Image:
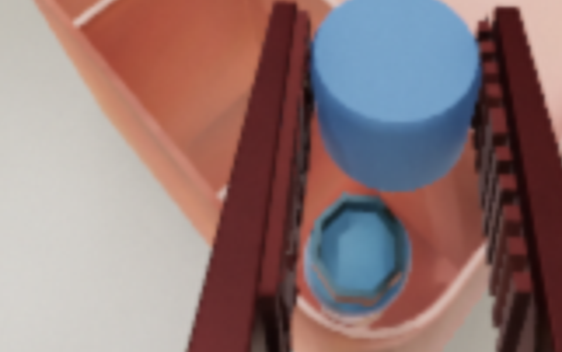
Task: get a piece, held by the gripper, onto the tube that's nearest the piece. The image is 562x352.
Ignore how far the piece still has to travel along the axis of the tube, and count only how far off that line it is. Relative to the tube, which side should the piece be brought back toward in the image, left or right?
Left
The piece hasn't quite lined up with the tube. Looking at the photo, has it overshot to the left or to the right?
It has overshot to the right.
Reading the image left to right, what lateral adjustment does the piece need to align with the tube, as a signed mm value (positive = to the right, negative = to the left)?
-6 mm
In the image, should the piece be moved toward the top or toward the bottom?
Bottom
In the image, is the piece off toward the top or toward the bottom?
Top
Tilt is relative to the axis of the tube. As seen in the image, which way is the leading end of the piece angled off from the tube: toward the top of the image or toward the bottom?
bottom
